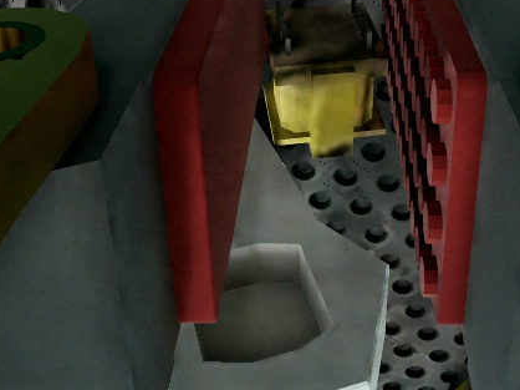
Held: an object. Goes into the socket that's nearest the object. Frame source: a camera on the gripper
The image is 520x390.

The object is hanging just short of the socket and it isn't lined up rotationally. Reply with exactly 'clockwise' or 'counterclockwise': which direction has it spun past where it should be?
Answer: clockwise
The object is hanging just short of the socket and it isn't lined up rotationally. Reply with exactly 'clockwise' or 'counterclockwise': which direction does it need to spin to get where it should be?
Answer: counterclockwise
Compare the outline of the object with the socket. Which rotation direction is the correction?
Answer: Counterclockwise
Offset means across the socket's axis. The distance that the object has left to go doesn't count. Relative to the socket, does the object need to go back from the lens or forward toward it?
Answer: Forward toward the lens, 4 mm.
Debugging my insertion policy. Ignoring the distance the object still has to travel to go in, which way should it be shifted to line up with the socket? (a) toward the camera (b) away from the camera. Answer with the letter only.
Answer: a
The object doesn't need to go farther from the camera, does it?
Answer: No, it doesn't.
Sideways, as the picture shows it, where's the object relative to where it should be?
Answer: Too far right
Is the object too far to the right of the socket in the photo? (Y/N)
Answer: Y
